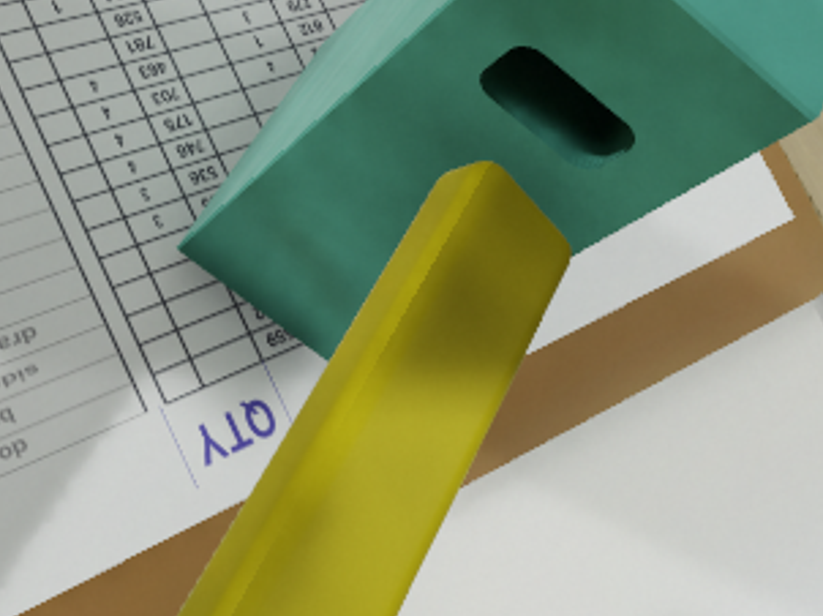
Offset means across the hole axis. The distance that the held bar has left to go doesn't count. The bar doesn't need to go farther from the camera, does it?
No, it doesn't.
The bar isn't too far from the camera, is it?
Yes, it is.
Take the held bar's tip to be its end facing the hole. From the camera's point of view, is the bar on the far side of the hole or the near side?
The far side
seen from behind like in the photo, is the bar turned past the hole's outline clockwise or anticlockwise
clockwise
